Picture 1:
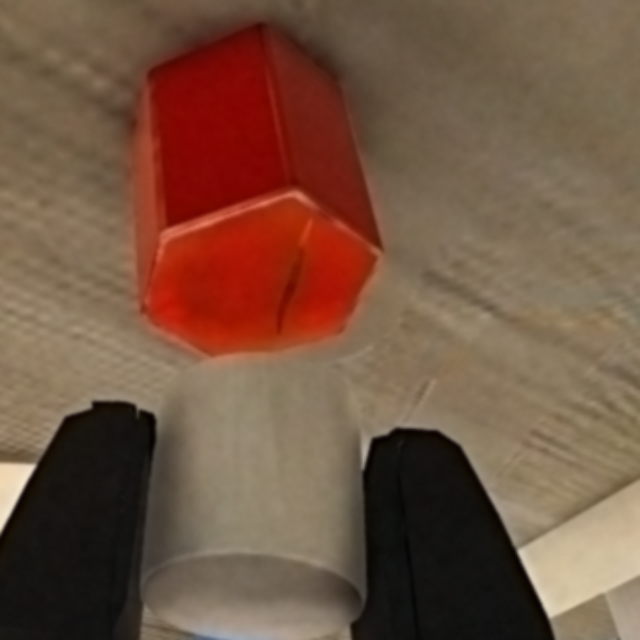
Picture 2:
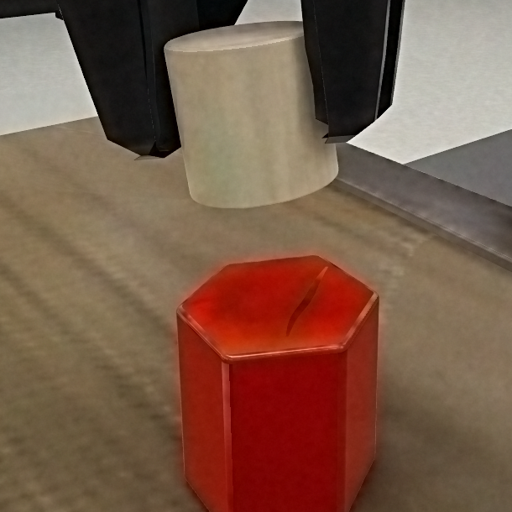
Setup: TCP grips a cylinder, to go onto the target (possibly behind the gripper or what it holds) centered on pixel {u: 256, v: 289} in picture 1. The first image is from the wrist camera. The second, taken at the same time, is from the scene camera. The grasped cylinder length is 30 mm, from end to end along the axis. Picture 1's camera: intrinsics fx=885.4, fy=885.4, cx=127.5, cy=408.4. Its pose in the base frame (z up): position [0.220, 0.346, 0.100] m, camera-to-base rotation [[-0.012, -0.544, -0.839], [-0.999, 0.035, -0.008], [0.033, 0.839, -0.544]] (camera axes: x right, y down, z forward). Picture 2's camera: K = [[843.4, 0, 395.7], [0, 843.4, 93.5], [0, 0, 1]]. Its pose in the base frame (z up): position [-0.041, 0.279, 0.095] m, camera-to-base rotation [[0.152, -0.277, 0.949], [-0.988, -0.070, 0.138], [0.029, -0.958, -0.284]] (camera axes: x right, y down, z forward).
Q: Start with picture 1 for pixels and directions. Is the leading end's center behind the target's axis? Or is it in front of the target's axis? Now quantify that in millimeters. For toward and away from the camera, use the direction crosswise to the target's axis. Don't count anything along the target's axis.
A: in front, 2.1 mm

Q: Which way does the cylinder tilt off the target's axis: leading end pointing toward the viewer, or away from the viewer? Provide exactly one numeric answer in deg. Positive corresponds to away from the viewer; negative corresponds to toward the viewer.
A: +3

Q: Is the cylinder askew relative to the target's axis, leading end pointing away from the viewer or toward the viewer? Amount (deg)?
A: away, 3°

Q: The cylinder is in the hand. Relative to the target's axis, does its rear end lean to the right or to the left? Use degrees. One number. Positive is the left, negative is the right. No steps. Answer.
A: +8

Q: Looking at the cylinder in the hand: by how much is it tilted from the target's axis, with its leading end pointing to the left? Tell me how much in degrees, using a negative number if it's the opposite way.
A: -8

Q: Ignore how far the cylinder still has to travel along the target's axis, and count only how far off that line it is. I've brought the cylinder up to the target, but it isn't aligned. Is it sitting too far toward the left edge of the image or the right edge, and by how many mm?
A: The left edge, 2.5 mm

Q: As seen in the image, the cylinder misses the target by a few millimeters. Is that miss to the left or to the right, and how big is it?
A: To the left, 2.5 mm
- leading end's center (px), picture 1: (257, 412)
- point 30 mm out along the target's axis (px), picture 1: (279, 446)
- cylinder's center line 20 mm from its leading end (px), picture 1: (252, 533)
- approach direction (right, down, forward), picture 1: [-0.03, -0.84, 0.54]
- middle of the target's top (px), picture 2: (278, 299)
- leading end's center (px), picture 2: (265, 181)
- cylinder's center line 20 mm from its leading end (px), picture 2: (249, 84)
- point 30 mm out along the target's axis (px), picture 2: (276, 162)
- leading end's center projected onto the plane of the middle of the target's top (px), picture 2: (267, 294)
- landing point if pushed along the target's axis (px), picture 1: (240, 283)
